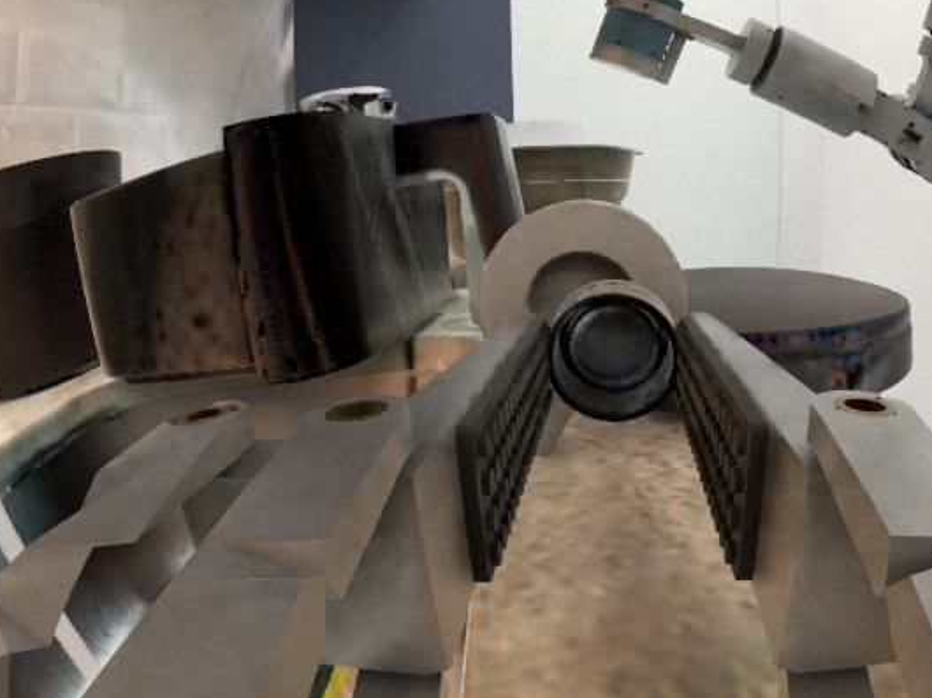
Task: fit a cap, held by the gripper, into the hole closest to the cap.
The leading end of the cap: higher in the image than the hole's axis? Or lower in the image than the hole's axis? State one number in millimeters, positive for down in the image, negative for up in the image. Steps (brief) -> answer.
Leading end at [613, 338], hole at [581, 307]
Gap along the axis ≈ 21.7 mm
Pushed straight in, it lands at [613, 318]
Its miss has a component of 10.8 px down in the image
Scale that way ≈ 3.61 px/mm
Offset = 10.8 / 3.61 = 3.0 mm
=> 3.0
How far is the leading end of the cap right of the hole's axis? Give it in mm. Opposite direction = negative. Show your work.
Leading end at [613, 338], hole at [581, 307]
Gap along the axis ≈ 21.7 mm
Pushed straight in, it lands at [613, 318]
Its miss has a component of 31.5 px right
Scale that way ≈ 3.72 px/mm
Offset = 31.5 / 3.72 = 8.5 mm
=> 8.5
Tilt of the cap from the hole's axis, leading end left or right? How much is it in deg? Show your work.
Leading end at [613, 338]
10 mm back along its center line: [613, 353]
If it were straight, that would be at [613, 350]
The difference has a component of 0.4 px left
At about 4.57 px/mm, that's 0.4 / 4.57 = 0.1 mm
Its rear end leans asin(0.1 / 10) = 1° that way, so its leading end points right
=> right, 1°
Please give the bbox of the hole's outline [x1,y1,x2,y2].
[524, 251, 638, 361]
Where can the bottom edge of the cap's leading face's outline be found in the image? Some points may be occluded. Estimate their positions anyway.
[613, 396]
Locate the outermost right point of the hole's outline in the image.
[639, 307]
